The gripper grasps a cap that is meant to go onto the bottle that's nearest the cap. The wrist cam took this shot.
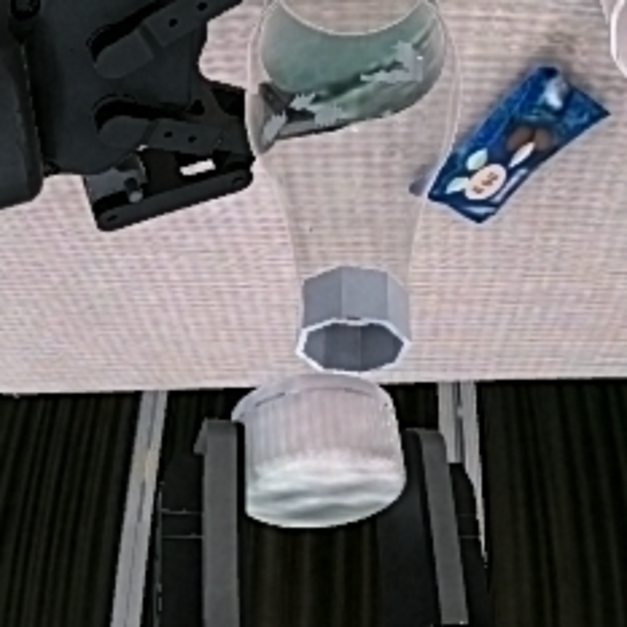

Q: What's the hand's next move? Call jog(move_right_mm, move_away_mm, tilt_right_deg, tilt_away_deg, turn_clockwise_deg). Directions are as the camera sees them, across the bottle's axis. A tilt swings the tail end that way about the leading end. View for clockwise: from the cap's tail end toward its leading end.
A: jog(8.0, 12.5, -7, 5, 0)
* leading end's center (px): (312, 417)
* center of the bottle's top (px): (352, 347)
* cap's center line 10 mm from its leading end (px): (317, 464)
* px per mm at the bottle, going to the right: 4.5
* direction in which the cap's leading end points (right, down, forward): [-0.10, -0.83, 0.54]
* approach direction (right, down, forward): [0.02, -0.88, 0.48]
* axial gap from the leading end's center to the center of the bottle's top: 24 mm
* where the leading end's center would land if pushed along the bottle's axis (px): (316, 315)
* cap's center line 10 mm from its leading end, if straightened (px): (310, 466)
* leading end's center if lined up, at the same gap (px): (351, 444)
